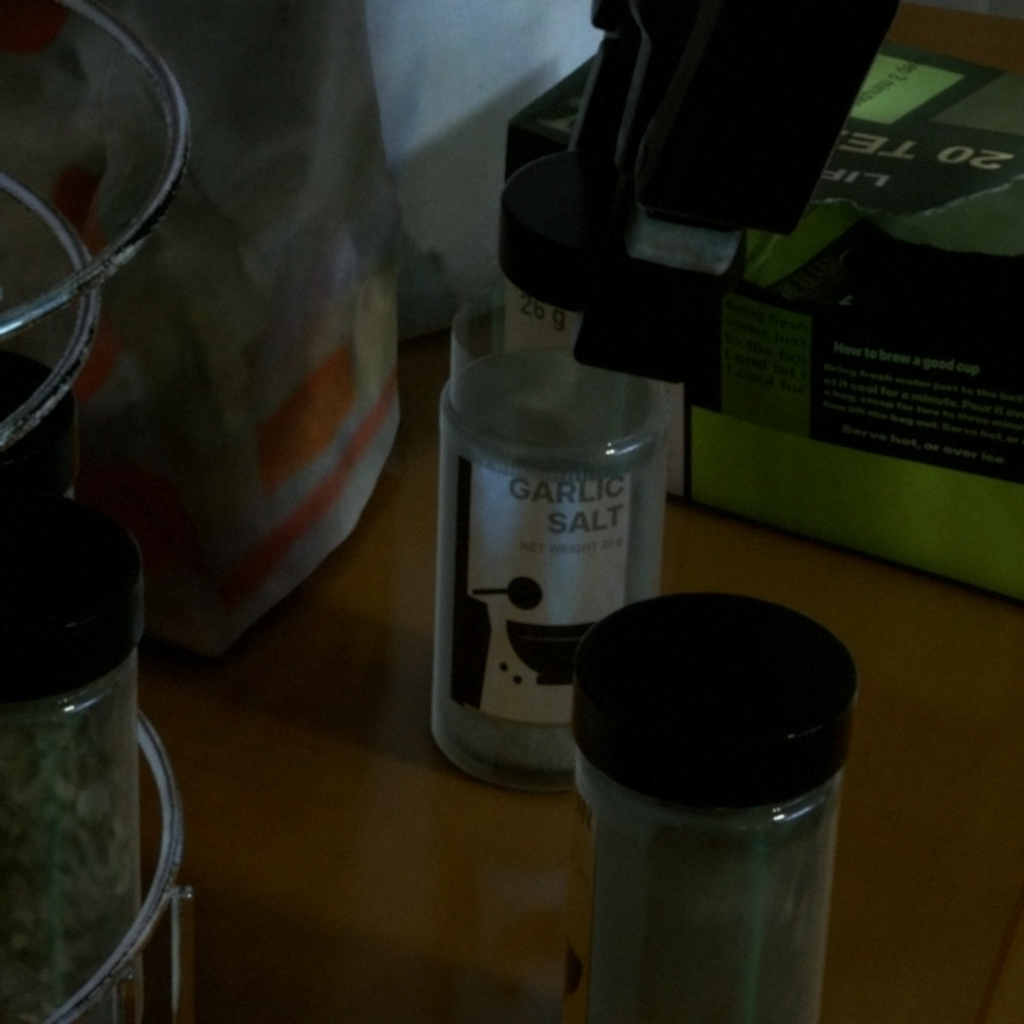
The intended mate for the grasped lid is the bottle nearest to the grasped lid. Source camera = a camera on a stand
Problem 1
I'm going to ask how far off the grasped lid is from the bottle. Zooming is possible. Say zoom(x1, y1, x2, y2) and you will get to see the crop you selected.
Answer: zoom(380, 90, 920, 630)
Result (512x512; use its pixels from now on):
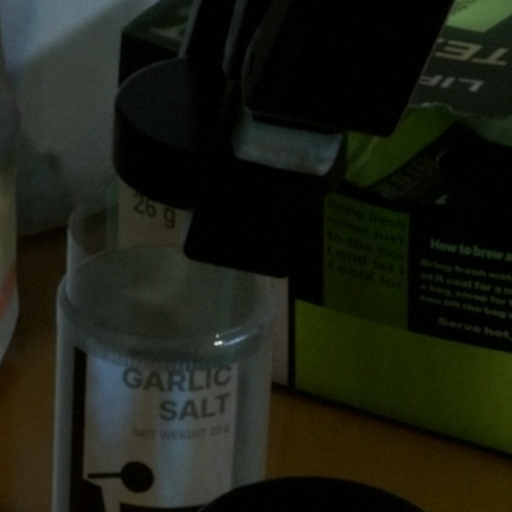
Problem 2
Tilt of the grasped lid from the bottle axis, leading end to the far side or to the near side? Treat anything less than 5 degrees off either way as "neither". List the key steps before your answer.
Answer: If it were straight, the grasped lid would be seen about 64° from end-on
It's seen about 62° from end-on
Its rear end leans 64 - 62 = 2° to the near side, so its leading end points to the far side
So: neither
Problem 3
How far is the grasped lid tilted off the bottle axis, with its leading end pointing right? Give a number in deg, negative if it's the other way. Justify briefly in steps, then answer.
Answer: Leading end at (228, 161)
10 mm back along its center line: (231, 115)
If it were straight, that would be at (231, 114)
The difference has a component of 0.0 px left
At about 5.25 px/mm, that's 0.0 / 5.25 = 0.0 mm
Its rear end leans asin(0.0 / 10) = 0° that way
So: 0
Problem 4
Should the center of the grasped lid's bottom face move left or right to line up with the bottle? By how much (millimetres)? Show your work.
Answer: Leading end at (228, 161), bottle at (167, 290)
Gap along the axis ≈ 28.3 mm
Pushed straight on, it lands at (221, 290)
Its miss has a component of 54.3 px right
Scale that way ≈ 5.11 px/mm
Offset = 54.3 / 5.11 = 10.6 mm
So: Left, 10.6 mm
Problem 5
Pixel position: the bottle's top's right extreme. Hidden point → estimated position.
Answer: (276, 296)
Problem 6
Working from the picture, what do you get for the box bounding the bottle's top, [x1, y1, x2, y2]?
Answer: [59, 240, 275, 343]
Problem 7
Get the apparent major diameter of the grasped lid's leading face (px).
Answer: 234 px
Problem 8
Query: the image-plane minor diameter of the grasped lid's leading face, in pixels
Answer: 109 px
